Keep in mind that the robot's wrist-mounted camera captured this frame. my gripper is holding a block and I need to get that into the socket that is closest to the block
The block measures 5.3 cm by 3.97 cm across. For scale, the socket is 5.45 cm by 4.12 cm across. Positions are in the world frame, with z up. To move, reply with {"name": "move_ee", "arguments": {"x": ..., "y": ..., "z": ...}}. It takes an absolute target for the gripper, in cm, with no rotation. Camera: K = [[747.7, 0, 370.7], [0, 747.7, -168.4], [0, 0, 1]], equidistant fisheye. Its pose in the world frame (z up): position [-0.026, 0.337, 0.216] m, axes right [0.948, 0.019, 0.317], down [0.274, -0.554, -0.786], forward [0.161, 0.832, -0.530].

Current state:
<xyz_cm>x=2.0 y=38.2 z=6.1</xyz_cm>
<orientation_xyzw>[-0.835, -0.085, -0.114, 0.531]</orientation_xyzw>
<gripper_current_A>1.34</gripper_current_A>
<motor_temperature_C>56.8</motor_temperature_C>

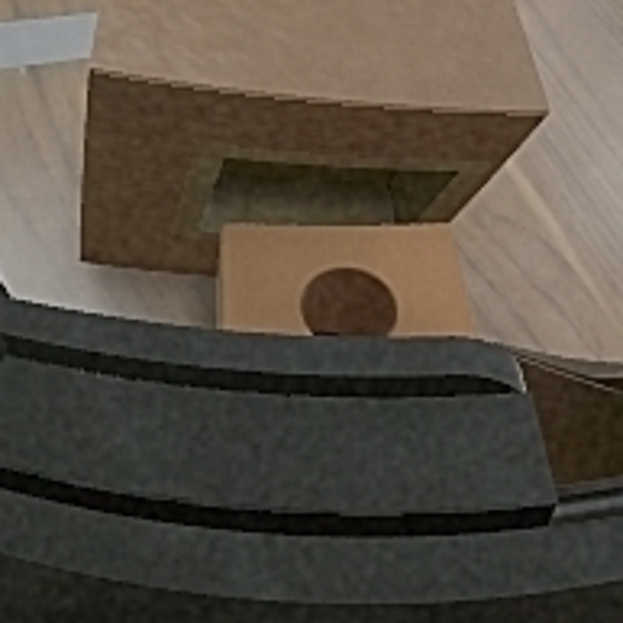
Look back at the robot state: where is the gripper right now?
x=2.0 y=38.2 z=6.1
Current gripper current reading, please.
1.34 A
